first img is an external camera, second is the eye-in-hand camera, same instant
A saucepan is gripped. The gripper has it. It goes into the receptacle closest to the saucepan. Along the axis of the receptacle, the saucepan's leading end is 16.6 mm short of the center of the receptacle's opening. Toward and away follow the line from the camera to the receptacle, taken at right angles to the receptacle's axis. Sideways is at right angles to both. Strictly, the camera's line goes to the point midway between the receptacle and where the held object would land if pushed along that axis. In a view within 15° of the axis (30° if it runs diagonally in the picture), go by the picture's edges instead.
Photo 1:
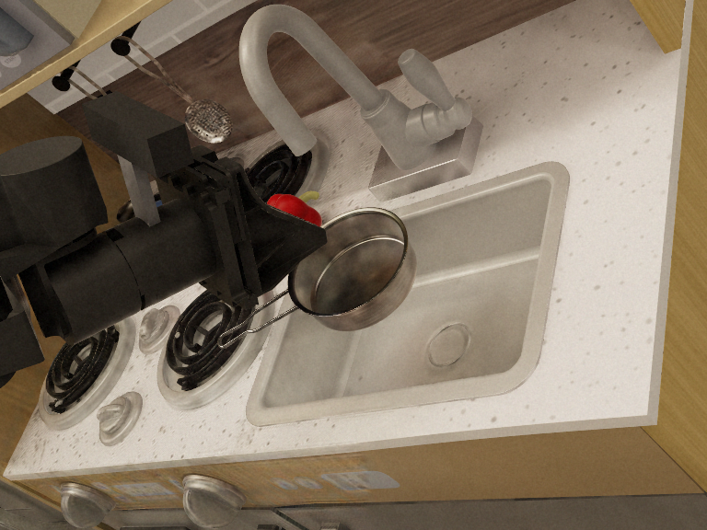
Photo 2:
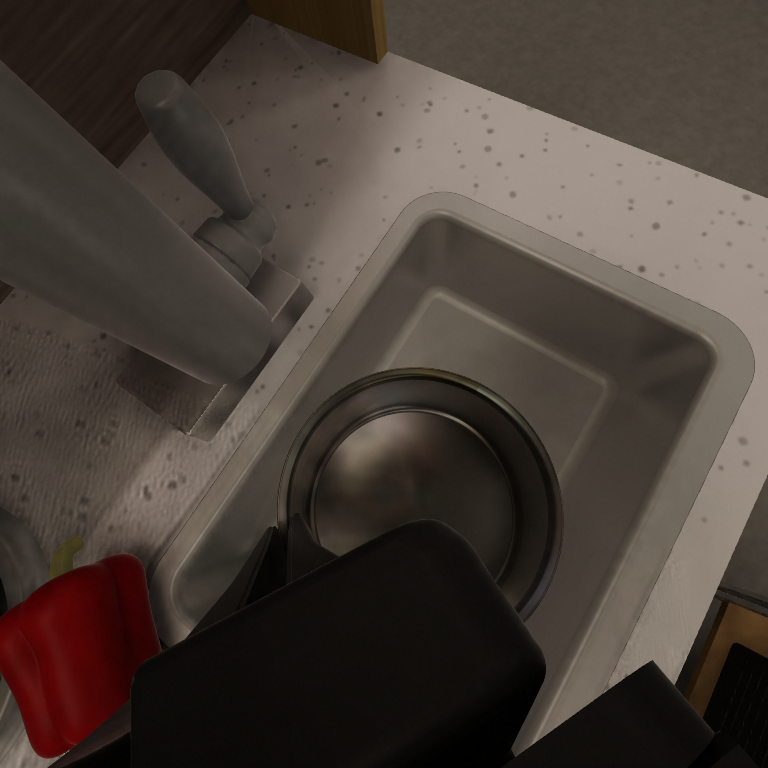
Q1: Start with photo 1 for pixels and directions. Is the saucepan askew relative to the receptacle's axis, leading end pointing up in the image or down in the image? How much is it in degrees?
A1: Down, 8°
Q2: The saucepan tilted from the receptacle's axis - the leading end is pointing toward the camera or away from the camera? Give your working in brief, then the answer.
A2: If it were straight, the saucepan would be seen about 56° from end-on
It's seen about 47° from end-on
Its tail end leans 56 - 47 = 9° toward the camera, so its leading end points away from the camera
Answer: Away
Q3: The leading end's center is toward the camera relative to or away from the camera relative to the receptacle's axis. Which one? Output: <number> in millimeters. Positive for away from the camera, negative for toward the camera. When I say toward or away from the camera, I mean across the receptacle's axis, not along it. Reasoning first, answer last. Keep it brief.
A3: Leading end at (364, 283), receptacle at (396, 296)
Gap along the axis ≈ 16.6 mm
Pushed straight in, it lands at (378, 295)
Its miss has a component of 13.9 px away from the camera
Scale that way ≈ 0.8 px/mm
Offset = 13.9 / 0.8 = 17.4 mm
Answer: 17.4
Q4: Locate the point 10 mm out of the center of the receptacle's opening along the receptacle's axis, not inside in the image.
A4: (388, 288)
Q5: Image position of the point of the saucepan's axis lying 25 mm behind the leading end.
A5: (348, 263)
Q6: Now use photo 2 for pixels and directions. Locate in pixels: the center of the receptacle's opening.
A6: (444, 471)
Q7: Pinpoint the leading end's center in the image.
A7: (413, 504)
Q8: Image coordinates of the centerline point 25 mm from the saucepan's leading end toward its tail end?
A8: (418, 495)
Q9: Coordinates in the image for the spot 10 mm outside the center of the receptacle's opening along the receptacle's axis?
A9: (446, 471)
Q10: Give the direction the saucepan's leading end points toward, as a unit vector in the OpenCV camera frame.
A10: [0.00, 0.41, 0.91]
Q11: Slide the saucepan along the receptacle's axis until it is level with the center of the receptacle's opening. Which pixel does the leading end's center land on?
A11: (414, 502)
